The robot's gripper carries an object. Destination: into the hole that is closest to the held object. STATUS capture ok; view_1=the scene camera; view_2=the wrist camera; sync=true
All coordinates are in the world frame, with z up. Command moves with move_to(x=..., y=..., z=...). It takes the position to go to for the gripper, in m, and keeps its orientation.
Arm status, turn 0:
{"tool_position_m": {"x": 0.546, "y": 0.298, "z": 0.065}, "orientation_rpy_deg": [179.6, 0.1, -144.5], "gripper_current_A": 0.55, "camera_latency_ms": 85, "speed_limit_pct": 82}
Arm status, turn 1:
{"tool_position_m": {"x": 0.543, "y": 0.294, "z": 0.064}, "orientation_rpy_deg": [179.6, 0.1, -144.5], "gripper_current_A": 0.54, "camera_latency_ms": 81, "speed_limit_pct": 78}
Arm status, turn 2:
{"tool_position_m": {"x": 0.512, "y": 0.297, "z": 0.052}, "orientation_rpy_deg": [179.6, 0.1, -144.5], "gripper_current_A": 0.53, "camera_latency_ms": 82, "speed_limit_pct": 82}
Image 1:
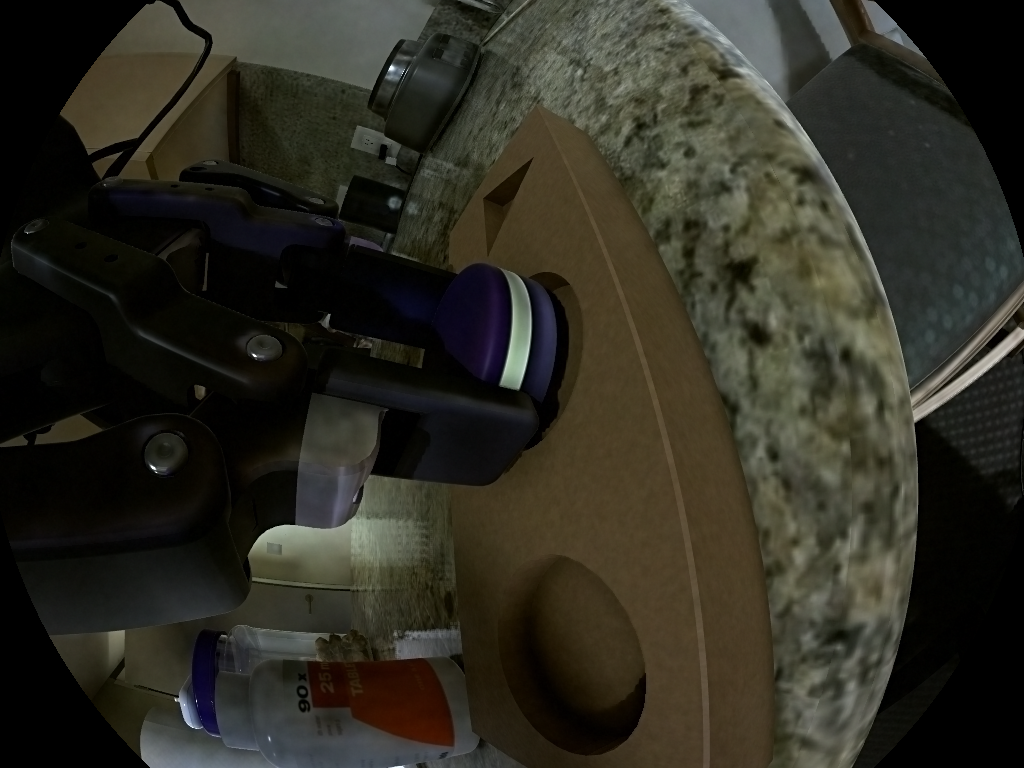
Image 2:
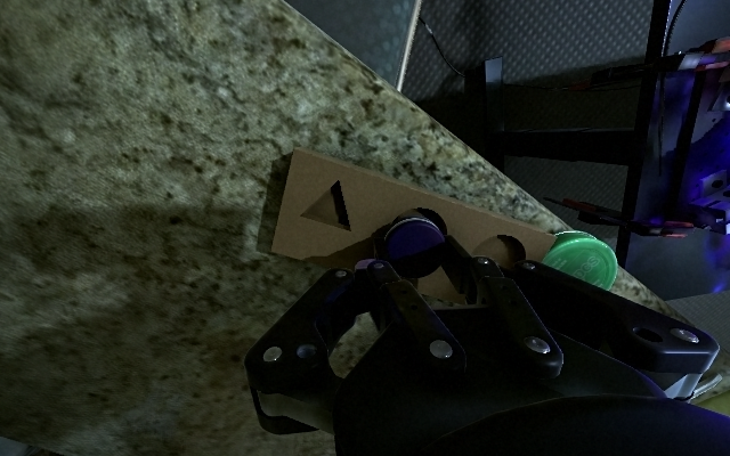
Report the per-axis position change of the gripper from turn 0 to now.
{"x": -0.034, "y": -0.001, "z": -0.013}
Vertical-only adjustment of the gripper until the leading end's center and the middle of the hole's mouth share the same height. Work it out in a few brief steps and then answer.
Now at {"x": 0.512, "y": 0.297, "z": 0.052}
Move by {"x": 0.000, "y": 0.000, "z": -0.001}
x: 0.512 + 0.000 = 0.512
y: 0.297 + 0.000 = 0.297
z: 0.052 - 0.001 = 0.051
=> move_to(x=0.512, y=0.297, z=0.051)
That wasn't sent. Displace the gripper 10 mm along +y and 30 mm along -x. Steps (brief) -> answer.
Now at {"x": 0.512, "y": 0.297, "z": 0.052}
Move by {"x": -0.030, "y": 0.010, "z": 0.000}
x: 0.512 - 0.030 = 0.482
y: 0.297 + 0.010 = 0.307
z: 0.052 + 0.000 = 0.052
=> move_to(x=0.482, y=0.307, z=0.052)
